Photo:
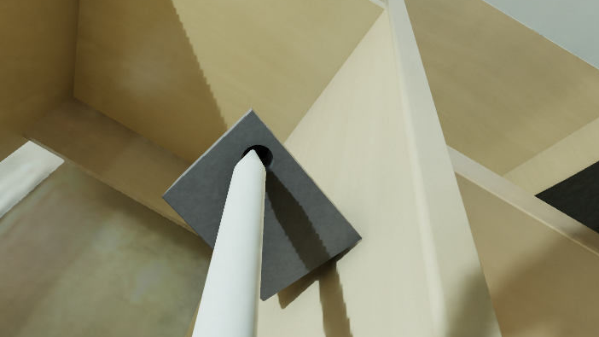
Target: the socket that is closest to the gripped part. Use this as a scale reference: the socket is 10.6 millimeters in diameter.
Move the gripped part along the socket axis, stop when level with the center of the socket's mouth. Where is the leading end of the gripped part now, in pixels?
(252, 151)
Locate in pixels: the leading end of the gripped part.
(252, 151)
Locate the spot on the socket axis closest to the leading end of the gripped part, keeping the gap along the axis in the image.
(257, 162)
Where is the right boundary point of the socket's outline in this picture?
(273, 161)
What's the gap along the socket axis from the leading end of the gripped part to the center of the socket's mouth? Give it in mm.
Can't tell exactly from nearly end-on: probably 0 to 7 mm. A side view would settle it.
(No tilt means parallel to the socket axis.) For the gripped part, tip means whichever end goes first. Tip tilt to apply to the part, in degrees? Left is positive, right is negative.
+2.4°
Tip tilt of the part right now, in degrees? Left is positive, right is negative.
-2.4°
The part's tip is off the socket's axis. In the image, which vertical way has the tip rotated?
Up
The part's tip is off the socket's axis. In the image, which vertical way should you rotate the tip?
Down
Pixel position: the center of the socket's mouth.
(256, 161)
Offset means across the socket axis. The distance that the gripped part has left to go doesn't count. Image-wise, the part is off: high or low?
High
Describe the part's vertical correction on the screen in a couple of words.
Move it down
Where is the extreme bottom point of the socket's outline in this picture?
(255, 177)
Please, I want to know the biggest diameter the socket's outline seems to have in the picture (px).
34
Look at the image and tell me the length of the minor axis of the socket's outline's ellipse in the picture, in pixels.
32
